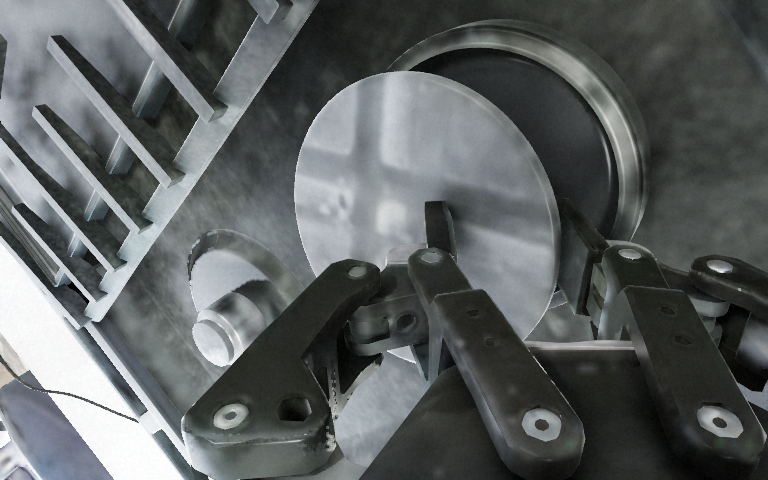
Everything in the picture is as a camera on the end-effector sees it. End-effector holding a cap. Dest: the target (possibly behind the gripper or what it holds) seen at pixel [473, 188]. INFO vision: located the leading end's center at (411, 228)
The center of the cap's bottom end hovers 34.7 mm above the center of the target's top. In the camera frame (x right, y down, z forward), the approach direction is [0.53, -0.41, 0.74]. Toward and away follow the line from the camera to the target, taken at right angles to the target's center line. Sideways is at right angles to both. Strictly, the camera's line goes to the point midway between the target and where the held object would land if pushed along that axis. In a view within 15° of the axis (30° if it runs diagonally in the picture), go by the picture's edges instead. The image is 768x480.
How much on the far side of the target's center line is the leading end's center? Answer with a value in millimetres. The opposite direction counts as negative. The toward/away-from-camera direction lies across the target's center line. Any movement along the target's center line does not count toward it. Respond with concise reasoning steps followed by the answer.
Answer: Leading end at (411, 228), target at (473, 188)
Gap along the axis ≈ 34.7 mm
Pushed straight on, it lands at (450, 196)
Its miss has a component of 22.3 px away from the camera
Scale that way ≈ 2.07 px/mm
Offset = 22.3 / 2.07 = 10.8 mm
So: 10.8

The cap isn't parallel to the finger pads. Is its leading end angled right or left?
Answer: Right
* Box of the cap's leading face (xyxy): [303, 71, 562, 362]
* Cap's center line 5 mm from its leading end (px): (403, 232)
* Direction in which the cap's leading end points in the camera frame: [0.59, -0.32, 0.74]
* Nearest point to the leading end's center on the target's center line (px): (435, 221)
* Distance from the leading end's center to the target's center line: 11.4 mm
